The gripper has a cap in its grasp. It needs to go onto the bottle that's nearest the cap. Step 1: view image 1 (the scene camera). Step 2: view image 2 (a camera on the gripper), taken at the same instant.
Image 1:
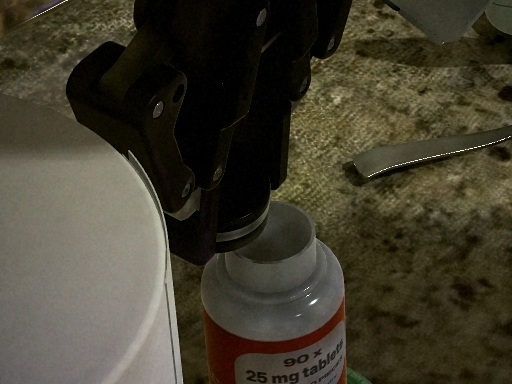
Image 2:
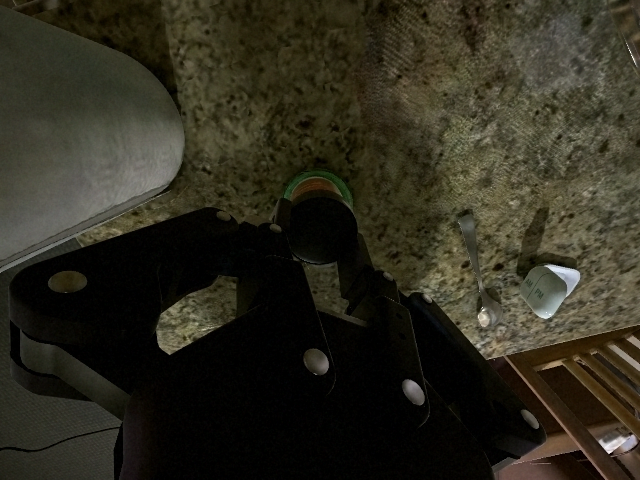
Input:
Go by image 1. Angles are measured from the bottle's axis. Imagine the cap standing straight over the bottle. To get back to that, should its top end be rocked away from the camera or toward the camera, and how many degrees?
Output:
Away from the camera, 2 degrees.
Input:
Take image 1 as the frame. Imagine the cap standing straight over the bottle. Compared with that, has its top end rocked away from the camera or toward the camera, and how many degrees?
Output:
Toward the camera, 2 degrees.
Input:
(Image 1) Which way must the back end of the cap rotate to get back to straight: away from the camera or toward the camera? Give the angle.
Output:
Away from the camera, 2°
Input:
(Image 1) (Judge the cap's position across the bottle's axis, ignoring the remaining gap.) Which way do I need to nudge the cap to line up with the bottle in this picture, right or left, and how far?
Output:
Right, 19.8 mm
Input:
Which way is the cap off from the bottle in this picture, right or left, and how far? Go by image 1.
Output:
Left, 19.8 mm
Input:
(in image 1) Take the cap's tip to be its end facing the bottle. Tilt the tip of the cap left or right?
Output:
Right
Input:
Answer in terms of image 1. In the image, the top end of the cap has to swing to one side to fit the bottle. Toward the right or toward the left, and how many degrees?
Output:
Toward the left, 6°
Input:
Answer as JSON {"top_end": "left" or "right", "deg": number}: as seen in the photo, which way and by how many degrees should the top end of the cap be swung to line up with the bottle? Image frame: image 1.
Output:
{"top_end": "left", "deg": 6}
